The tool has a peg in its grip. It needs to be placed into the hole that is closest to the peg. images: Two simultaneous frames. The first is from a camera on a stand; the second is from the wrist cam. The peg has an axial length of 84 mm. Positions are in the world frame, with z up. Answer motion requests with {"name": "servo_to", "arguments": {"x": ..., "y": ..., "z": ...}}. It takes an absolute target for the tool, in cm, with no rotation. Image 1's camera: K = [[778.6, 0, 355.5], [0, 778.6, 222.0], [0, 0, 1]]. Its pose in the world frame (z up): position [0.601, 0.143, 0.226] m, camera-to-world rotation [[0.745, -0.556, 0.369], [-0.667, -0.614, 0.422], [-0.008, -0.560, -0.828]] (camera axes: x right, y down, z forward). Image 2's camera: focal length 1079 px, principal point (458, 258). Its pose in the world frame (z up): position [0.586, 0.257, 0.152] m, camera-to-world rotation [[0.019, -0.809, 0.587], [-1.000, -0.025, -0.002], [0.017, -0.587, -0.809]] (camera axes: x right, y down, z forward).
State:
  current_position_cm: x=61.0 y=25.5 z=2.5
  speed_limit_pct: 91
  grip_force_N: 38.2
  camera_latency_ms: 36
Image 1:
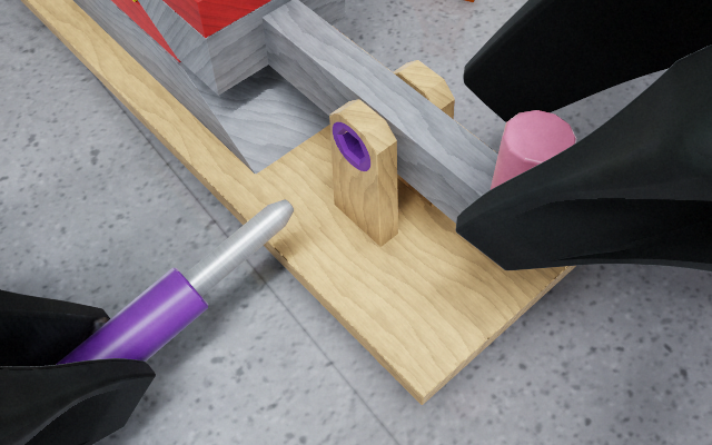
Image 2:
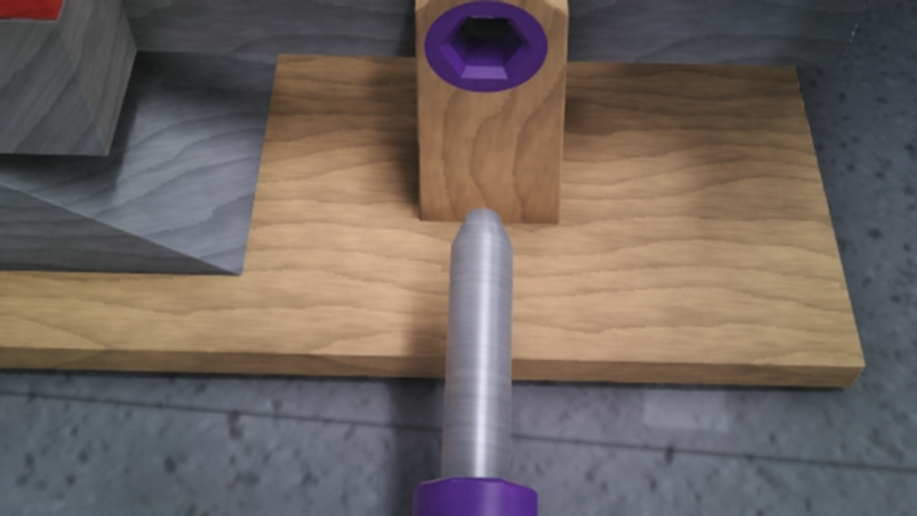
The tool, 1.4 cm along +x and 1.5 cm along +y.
{"name": "servo_to", "arguments": {"x": 62.4, "y": 27.0, "z": 2.5}}
